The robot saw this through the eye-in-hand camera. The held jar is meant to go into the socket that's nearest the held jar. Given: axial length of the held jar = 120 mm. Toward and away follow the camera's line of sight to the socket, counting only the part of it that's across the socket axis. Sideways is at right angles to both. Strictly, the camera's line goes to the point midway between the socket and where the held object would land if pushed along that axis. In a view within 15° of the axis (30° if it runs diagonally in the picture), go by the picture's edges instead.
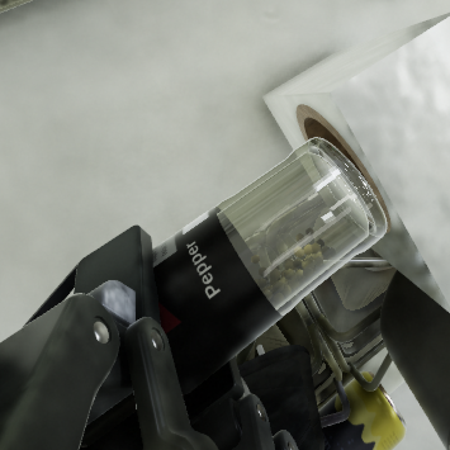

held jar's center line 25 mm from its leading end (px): [295, 222]
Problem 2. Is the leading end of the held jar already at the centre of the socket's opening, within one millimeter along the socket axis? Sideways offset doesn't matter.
yes
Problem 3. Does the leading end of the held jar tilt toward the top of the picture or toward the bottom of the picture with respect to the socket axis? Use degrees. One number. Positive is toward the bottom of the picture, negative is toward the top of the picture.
-1.1
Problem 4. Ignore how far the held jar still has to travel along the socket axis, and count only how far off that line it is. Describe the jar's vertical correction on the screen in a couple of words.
Move it up
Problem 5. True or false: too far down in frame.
True
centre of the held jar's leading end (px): [350, 181]
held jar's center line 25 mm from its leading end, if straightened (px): [295, 221]
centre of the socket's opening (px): [338, 168]
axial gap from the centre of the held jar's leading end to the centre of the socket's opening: 0.4 mm
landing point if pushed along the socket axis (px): [351, 181]
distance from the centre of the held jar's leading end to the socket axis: 8.4 mm
